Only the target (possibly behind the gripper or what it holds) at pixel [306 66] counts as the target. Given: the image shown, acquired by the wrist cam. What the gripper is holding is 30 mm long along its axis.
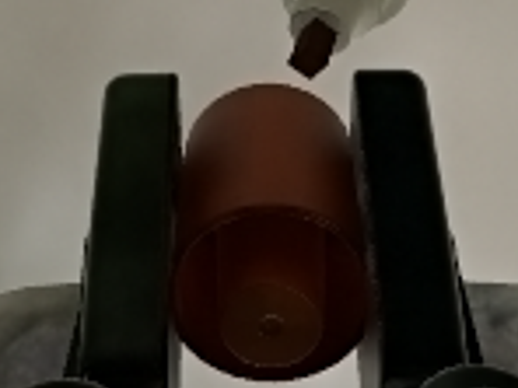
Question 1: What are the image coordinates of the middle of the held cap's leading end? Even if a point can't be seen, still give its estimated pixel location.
(268, 156)
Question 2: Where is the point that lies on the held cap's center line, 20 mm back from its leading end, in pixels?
(270, 261)
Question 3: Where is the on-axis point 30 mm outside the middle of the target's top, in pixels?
(233, 261)
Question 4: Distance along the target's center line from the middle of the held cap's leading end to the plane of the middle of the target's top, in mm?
15.1 mm
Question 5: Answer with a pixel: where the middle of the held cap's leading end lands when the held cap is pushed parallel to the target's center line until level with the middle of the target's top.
(303, 65)
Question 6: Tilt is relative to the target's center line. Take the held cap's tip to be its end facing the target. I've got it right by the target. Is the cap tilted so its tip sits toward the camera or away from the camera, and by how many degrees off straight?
Tip away from the camera, 21°
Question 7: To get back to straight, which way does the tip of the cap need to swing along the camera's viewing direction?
Toward the camera
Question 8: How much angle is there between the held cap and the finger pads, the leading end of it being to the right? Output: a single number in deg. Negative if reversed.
1
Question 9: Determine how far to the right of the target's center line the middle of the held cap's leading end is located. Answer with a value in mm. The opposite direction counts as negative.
-0.4
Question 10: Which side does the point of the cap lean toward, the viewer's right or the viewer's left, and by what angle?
The viewer's left, 10°
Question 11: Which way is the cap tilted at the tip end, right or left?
Left
